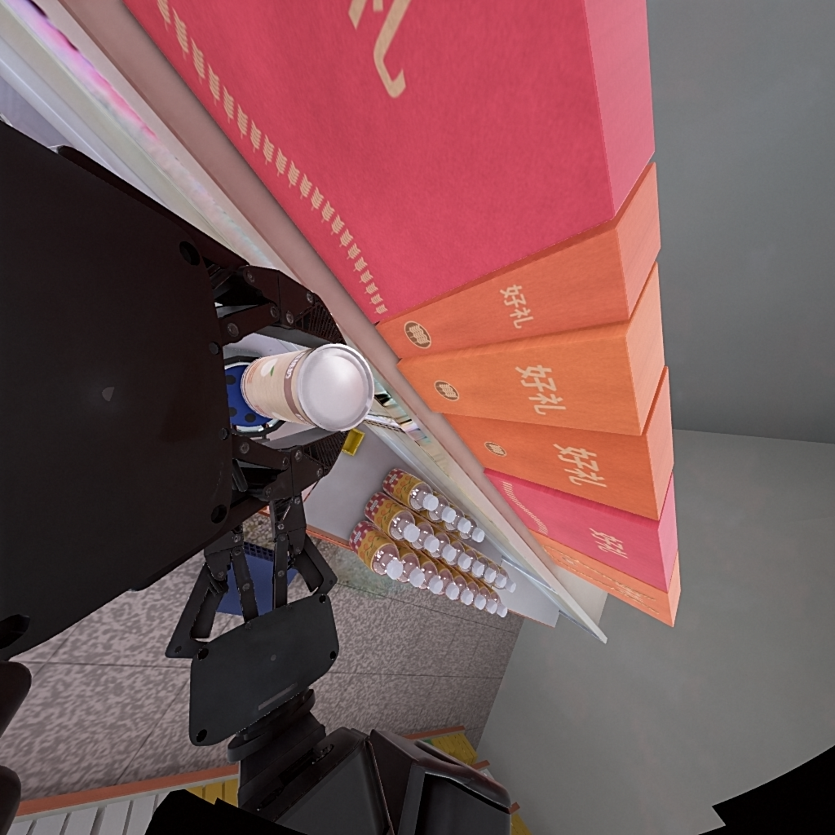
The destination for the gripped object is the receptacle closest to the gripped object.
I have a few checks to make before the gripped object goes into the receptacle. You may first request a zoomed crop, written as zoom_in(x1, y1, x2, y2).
zoom_in(130, 260, 390, 520)
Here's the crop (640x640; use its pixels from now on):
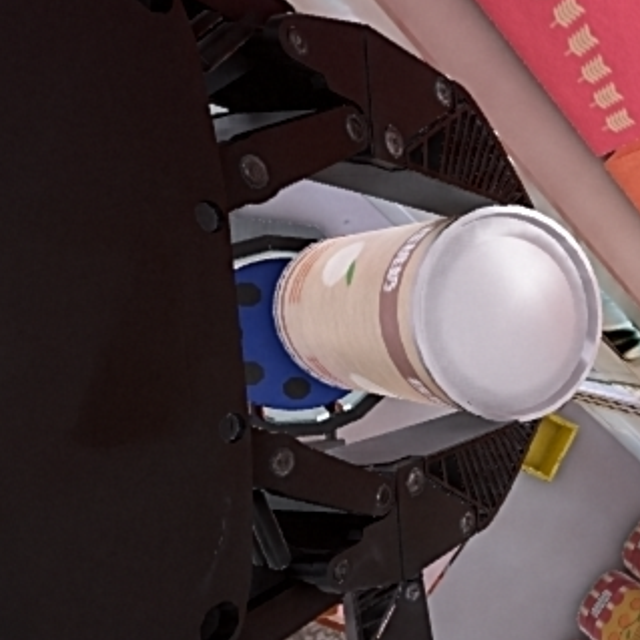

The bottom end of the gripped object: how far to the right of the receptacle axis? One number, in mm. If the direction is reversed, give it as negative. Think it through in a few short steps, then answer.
Leading end at (364, 313), receptacle at (295, 338)
Gap along the axis ≈ 8.7 mm
Pushed straight in, it lands at (361, 313)
Its miss has a component of 67.7 px to the right
Scale that way ≈ 2.94 px/mm
Offset = 67.7 / 2.94 = 23.0 mm
Answer: +23.0

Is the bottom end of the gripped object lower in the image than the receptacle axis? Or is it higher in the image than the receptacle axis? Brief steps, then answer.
Leading end at (364, 313), receptacle at (295, 338)
Gap along the axis ≈ 8.7 mm
Pushed straight in, it lands at (361, 313)
Its miss has a component of 23.9 px toward the top of the picture
Scale that way ≈ 2.54 px/mm
Offset = 23.9 / 2.54 = 9.4 mm
Answer: Higher

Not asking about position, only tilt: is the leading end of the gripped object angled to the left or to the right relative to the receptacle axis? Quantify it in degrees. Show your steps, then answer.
Leading end at (364, 313)
50 mm back along its center line: (426, 314)
If it were straight, that would be at (388, 313)
The difference has a component of 38.0 px to the right
At about 3.23 px/mm, that's 38.0 / 3.23 = 11.8 mm
Its rear end leans asin(11.8 / 50) = 14° that way, so its leading end points to the left
Answer: Left, 14 degrees

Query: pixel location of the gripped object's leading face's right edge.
(439, 313)

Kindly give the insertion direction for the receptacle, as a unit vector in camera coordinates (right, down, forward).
[-0.61, -0.10, 0.79]

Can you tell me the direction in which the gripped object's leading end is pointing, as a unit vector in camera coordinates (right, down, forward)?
[-0.78, -0.08, 0.62]
